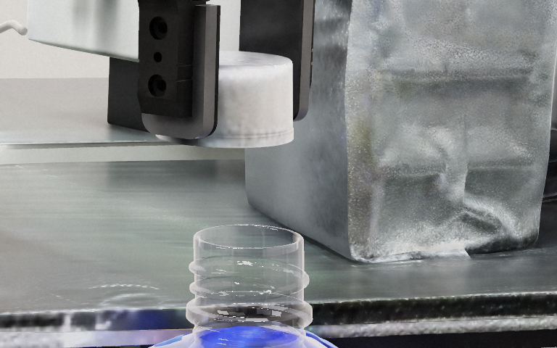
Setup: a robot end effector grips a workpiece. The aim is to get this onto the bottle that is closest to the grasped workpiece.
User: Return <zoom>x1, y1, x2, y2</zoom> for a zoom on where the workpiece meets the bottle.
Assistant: <zoom>80, 0, 400, 320</zoom>
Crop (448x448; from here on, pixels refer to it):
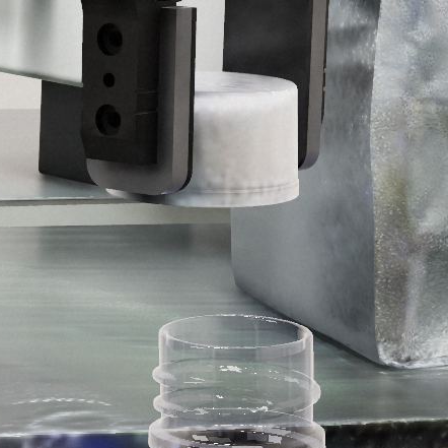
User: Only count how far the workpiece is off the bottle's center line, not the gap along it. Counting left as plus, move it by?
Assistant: -8.4 mm
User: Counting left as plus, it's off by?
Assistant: 8.4 mm
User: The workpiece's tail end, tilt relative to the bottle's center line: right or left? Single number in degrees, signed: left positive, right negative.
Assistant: 0.5
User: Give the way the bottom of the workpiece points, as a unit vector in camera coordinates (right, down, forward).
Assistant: [-0.03, 0.98, 0.18]
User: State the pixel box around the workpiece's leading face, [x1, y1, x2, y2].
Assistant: [105, 176, 297, 208]
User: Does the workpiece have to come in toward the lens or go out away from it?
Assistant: out
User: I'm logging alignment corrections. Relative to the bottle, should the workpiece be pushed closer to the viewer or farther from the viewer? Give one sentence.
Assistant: It should be pushed farther from the viewer.
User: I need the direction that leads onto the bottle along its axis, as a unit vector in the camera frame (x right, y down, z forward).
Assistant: [-0.04, 0.98, 0.18]
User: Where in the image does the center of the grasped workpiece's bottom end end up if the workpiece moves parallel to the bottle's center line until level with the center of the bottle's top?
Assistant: [197, 341]
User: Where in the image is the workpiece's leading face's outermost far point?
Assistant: [203, 176]
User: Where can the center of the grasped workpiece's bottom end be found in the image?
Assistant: [202, 191]
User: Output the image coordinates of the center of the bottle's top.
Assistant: [236, 330]
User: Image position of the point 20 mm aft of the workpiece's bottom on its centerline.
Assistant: [204, 97]
